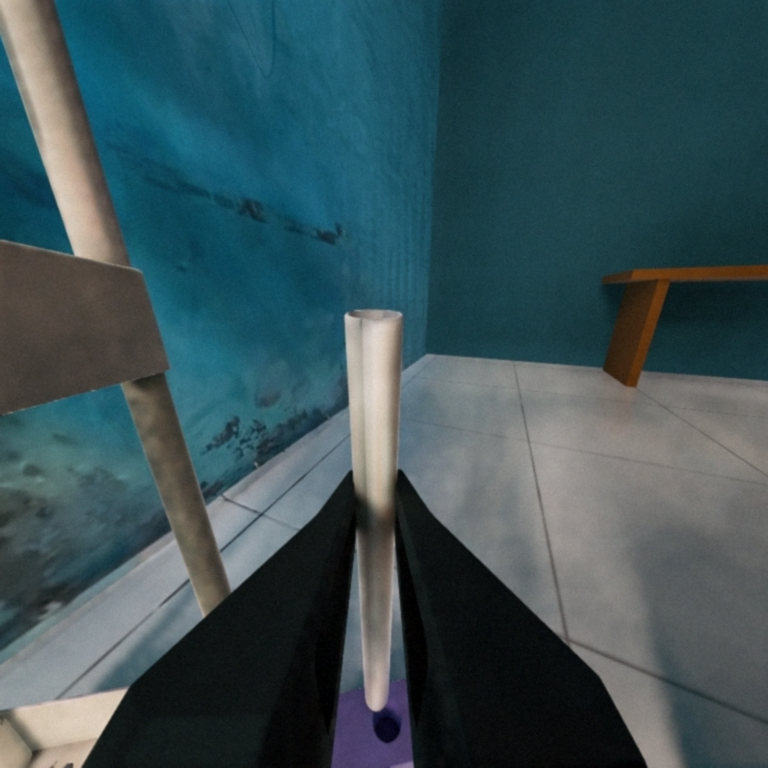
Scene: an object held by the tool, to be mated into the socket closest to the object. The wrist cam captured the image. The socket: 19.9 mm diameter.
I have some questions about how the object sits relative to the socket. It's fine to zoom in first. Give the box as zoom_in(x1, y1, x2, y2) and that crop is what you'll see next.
zoom_in(290, 598, 460, 768)
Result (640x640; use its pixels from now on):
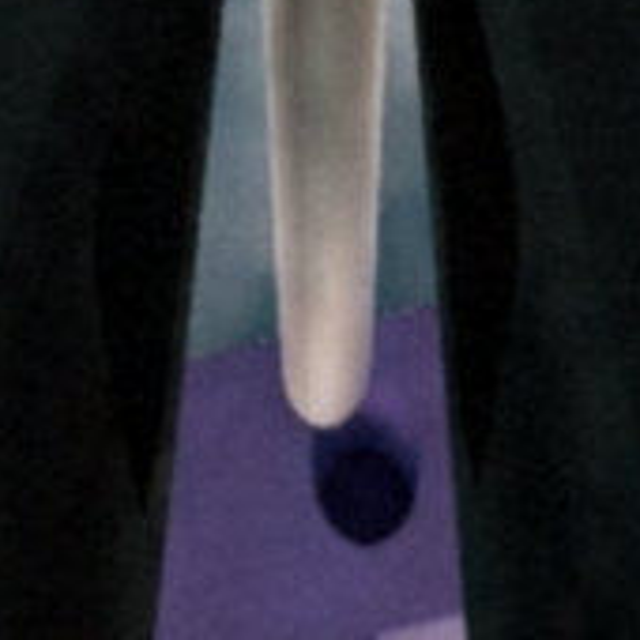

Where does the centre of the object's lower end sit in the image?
[326, 358]

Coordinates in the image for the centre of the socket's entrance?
[365, 456]

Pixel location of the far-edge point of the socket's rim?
[364, 376]

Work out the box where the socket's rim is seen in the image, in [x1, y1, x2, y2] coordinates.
[310, 376, 420, 546]

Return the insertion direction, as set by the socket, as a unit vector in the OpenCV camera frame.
[0.00, 0.95, 0.31]

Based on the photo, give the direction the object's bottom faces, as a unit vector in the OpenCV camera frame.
[-0.01, 0.91, 0.42]

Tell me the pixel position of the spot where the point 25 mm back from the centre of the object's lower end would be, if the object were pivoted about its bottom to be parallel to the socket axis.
[324, 272]

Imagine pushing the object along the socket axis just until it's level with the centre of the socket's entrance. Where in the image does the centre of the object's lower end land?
[328, 436]

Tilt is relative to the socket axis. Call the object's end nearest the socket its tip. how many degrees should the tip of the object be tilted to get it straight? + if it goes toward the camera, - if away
+6°

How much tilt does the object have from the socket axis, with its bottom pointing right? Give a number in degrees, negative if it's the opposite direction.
-1

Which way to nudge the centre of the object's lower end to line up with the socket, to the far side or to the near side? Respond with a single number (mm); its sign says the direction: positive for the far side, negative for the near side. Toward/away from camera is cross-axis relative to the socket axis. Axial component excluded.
-3

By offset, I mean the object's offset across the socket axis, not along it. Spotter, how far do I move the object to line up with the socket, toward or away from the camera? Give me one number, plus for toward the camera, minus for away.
+3 mm

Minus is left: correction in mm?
7 mm

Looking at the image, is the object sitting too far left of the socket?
Yes

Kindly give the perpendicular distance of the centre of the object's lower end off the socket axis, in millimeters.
7 mm
